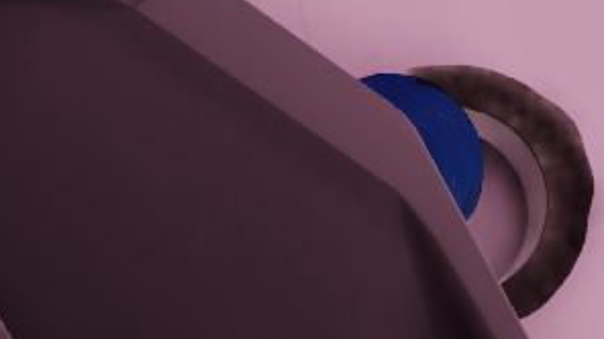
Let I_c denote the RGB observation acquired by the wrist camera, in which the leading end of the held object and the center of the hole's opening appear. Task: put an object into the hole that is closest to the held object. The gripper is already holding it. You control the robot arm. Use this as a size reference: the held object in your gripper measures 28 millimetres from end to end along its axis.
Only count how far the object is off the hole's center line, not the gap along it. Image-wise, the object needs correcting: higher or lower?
Lower
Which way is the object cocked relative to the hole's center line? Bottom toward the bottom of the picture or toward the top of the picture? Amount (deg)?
Hard to tell from this view: somewhere between 23 degrees up and 5 degrees down. I'd look again from closer, or from another side.
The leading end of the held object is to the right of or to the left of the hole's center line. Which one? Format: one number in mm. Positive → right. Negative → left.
-2.7
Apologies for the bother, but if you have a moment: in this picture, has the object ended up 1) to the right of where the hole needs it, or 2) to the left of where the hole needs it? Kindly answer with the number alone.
2
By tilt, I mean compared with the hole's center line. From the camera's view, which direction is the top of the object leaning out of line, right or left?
Left
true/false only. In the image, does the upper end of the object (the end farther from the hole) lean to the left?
true
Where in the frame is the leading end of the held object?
(397, 162)
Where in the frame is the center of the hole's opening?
(452, 200)
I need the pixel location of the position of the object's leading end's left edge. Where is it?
(312, 157)
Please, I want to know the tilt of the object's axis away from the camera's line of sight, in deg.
22
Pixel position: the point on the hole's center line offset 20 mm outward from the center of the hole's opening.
(487, 163)
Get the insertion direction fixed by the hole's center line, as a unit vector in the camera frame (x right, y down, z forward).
[0.07, 0.11, 0.99]
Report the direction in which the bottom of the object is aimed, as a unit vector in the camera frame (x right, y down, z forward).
[0.46, -0.12, 0.88]
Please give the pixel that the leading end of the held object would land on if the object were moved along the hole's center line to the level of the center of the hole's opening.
(393, 169)
